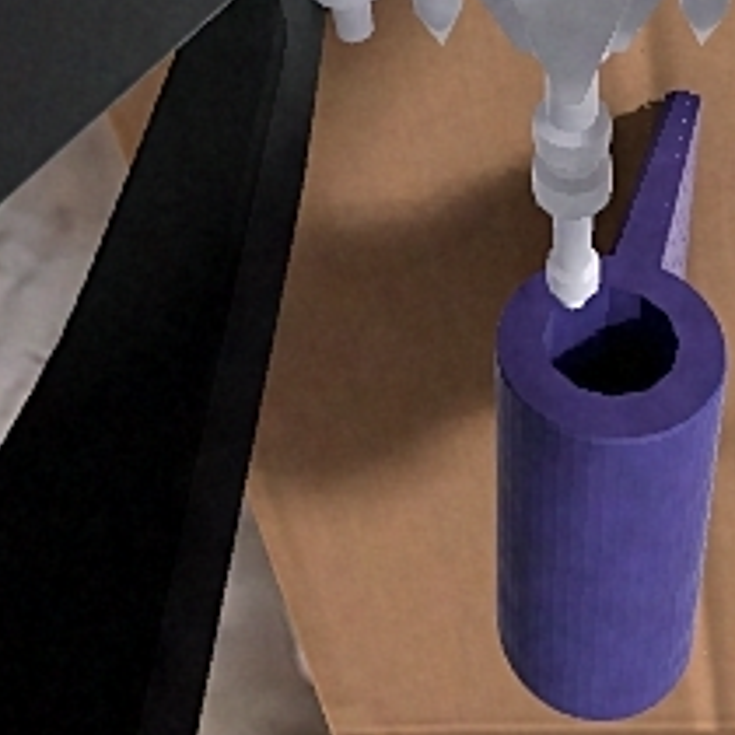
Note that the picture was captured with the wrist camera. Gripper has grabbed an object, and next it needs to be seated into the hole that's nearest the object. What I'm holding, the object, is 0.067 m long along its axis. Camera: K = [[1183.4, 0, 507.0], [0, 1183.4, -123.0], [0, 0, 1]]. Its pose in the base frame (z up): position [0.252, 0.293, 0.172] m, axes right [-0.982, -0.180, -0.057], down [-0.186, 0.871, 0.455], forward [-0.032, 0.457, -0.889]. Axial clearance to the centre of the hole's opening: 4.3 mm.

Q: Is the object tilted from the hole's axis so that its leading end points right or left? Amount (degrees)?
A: Right, 1°

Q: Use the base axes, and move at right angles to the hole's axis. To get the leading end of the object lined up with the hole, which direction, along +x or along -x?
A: -x

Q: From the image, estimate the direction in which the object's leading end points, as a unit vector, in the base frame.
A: [-0.21, 0.96, -0.17]

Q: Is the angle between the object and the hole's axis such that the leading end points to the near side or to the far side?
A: Far side

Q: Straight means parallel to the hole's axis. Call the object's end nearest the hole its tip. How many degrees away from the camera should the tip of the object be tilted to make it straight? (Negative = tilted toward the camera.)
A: -10°

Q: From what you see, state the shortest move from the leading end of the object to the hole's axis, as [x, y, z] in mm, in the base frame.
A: [-3.3, -0.6, 0.4]

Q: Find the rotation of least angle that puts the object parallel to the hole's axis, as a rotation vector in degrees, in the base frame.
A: [9, 2, -2]

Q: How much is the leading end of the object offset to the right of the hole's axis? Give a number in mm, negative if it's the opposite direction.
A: -3.4

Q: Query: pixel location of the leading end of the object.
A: (573, 297)

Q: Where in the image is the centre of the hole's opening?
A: (610, 339)

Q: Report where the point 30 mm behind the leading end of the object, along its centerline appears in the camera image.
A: (571, 45)

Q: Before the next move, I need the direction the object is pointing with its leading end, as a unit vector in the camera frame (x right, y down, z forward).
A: [0.04, 0.80, 0.60]

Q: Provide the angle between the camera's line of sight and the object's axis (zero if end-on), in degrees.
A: 34°

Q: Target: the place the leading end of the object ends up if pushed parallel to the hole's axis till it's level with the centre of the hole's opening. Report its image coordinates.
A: (572, 333)
